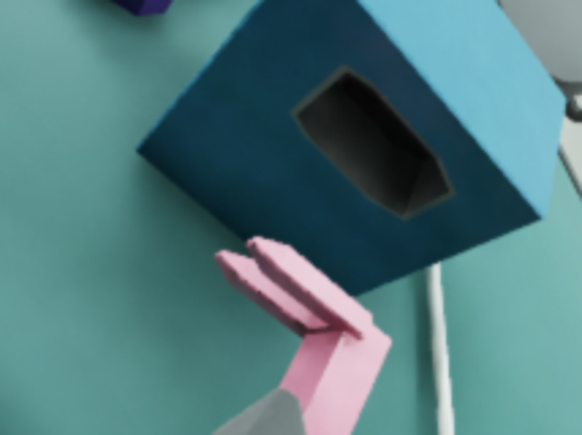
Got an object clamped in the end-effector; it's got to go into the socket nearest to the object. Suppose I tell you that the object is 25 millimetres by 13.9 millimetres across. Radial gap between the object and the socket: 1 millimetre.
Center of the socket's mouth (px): (375, 152)
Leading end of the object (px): (309, 293)
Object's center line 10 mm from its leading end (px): (276, 355)
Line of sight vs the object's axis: 67 degrees
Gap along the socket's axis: 34.1 mm
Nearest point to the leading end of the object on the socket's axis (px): (308, 302)
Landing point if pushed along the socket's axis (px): (378, 142)

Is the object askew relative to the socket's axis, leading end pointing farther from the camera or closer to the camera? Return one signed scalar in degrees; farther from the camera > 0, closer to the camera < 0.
-11

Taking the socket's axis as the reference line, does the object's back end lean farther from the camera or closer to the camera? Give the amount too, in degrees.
11 degrees farther

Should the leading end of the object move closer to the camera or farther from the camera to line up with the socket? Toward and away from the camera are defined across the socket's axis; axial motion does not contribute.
Farther

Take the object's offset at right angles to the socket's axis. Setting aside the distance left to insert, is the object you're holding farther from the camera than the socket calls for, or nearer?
Nearer

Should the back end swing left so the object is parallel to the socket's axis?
No

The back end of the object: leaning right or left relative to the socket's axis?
Left
